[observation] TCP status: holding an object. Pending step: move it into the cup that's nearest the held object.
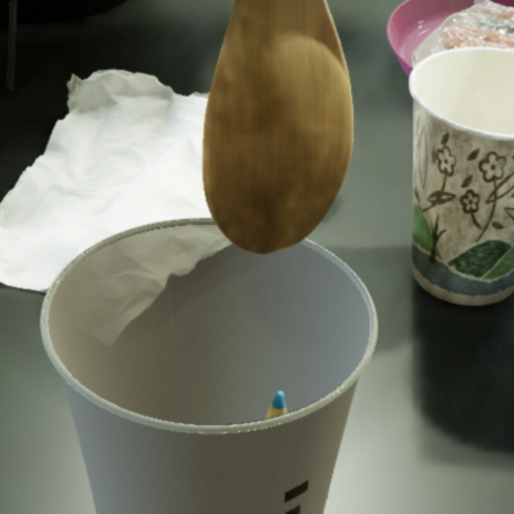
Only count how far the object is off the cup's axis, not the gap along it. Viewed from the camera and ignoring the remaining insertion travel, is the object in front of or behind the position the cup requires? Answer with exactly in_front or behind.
behind

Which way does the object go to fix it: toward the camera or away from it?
Toward the camera, 29.9 mm.

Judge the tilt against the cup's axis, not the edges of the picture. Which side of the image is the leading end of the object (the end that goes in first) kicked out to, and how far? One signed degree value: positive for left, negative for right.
-4°

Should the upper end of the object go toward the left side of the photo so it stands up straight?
No

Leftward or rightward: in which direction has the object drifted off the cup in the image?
Rightward

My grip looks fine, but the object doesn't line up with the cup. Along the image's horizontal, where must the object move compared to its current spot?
To the left of it.

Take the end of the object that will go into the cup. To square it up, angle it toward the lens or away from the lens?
Toward the lens

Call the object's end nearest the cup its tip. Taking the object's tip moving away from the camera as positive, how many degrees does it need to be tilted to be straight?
-2°

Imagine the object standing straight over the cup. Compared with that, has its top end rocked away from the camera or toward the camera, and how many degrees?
Toward the camera, 2 degrees.
